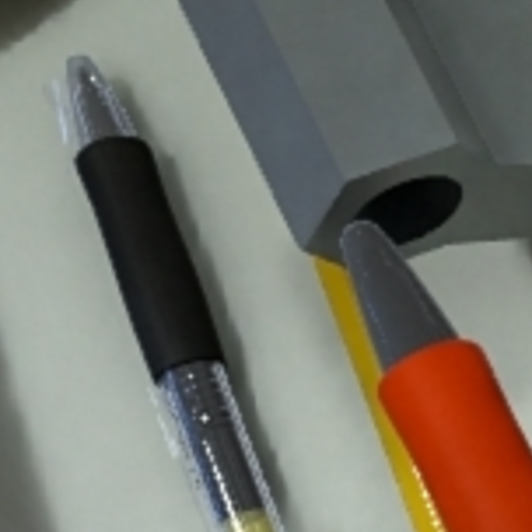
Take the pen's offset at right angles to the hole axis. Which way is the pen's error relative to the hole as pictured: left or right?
Left
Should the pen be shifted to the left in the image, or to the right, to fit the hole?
It should be shifted to the right.
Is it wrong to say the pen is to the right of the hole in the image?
Yes
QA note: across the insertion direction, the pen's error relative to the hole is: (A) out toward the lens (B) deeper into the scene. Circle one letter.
A
